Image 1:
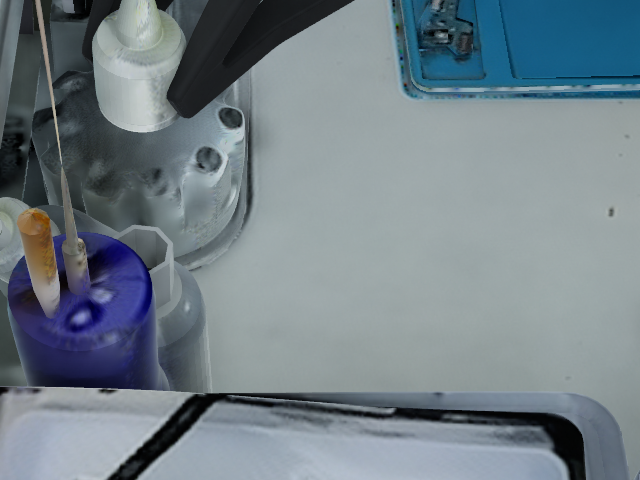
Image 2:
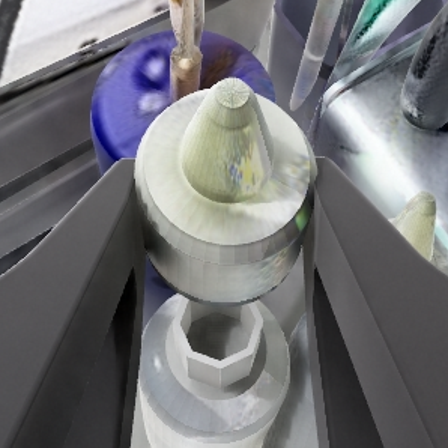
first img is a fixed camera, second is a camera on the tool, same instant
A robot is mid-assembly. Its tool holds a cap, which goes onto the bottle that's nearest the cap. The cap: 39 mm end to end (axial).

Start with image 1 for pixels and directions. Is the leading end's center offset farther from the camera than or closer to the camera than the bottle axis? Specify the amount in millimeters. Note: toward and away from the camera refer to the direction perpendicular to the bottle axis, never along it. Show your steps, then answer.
Image 1: leading end at [142, 98], bottle at [141, 250]
Image 2: leading end at [220, 228], bottle at [217, 322]
Let g be the gap along the axis, d the offset away from image 1's camera, and s the offset to the right in image 1
s ≈ 2.3 mm
In image 1 it looks 37.5 mm out along the axis: 0.6 g + 0.8 d = 37.5
In image 2 it looks 12.7 mm out along the axis: 0.28 g - 0.75 d - 0.6 s = 12.7
Solving: g = 58.4 mm, d = 3.0 mm
=> 3.0 mm farther

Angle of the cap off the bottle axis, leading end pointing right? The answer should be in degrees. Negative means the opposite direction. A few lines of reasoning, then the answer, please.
Leading end at [142, 98]
30 mm back along its center line: [140, 9]
If it were straight, that would be at [138, 10]
The difference has a component of 1.3 px right
At about 4.35 px/mm, that's 1.3 / 4.35 = 0.3 mm
Its top leans asin(0.3 / 30) = 1° that way, so its leading end points left
=> -1
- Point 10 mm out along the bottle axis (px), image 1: [140, 228]
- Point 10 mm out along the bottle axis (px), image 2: [218, 307]
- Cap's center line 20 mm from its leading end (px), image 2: [222, 168]
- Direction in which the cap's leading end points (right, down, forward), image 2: [0.02, 0.50, 0.86]
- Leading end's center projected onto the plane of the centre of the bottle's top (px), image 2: [217, 341]
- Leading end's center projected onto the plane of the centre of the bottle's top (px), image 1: [149, 241]
